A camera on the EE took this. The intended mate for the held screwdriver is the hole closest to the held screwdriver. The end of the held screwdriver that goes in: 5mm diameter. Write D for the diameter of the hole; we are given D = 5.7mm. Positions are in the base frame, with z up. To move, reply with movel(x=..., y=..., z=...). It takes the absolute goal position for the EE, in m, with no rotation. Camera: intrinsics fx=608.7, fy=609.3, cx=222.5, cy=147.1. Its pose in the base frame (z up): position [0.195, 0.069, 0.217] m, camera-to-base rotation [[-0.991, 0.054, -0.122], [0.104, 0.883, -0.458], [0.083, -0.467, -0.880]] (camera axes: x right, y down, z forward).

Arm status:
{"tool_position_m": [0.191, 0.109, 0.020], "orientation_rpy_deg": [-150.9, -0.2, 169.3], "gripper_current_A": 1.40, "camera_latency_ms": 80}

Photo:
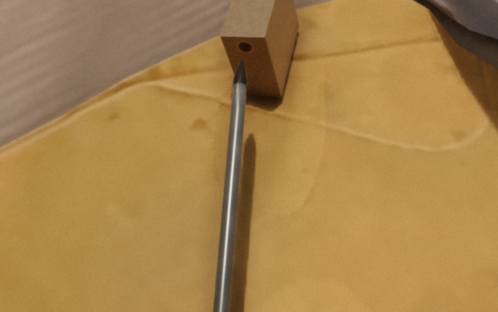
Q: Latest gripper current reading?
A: 1.40 A
